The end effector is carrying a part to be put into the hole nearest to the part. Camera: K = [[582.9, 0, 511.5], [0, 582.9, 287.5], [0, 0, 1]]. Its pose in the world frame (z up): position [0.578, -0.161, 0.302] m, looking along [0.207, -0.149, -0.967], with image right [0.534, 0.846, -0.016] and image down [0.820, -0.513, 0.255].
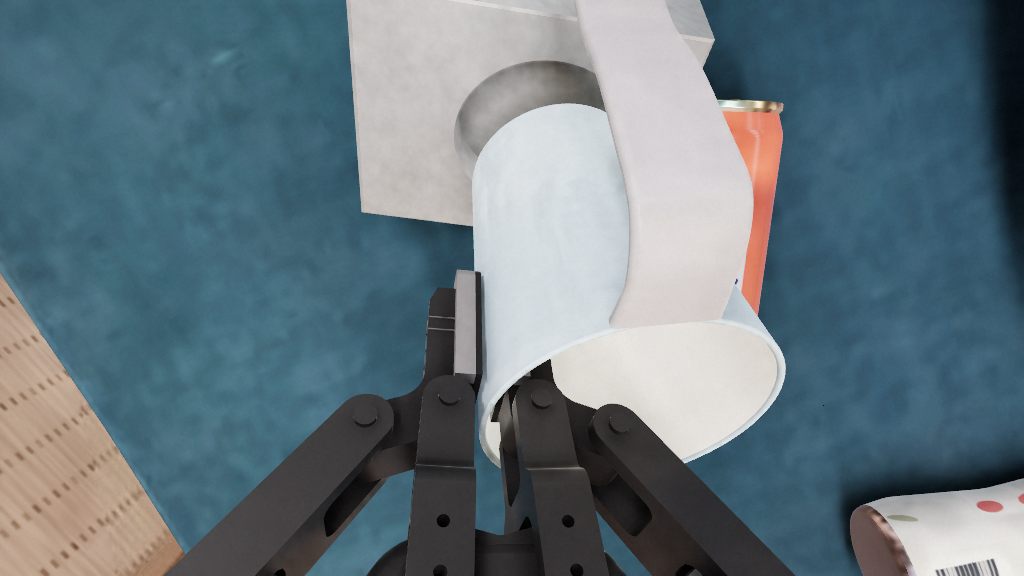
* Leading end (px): (554, 176)
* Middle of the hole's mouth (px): (542, 143)
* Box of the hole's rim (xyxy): [454, 60, 632, 209]
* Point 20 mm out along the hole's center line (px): (542, 178)
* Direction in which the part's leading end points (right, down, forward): [-0.15, -0.73, 0.67]
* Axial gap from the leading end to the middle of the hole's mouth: 7.6 mm
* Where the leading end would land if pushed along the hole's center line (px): (554, 163)
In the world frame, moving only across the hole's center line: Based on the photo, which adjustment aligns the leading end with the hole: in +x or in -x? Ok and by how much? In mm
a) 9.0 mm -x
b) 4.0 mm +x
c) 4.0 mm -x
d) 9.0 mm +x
a
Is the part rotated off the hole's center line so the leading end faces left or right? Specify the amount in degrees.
Left, 10 deg
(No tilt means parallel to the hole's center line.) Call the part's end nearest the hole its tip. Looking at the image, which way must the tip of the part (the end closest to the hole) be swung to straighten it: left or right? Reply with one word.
right
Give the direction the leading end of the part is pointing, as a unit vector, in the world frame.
[-0.54, 0.15, -0.83]
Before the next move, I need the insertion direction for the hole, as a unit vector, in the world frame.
[-0.48, 0.33, -0.81]
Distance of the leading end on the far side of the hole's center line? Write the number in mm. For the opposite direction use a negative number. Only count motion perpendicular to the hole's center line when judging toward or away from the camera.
+9.5
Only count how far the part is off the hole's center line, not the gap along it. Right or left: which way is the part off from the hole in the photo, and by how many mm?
Right, 4.4 mm
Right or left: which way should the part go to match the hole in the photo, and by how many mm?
Left, 4.4 mm
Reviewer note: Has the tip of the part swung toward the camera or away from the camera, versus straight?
The tip has swung 2° away from the camera.
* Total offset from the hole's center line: 10.5 mm
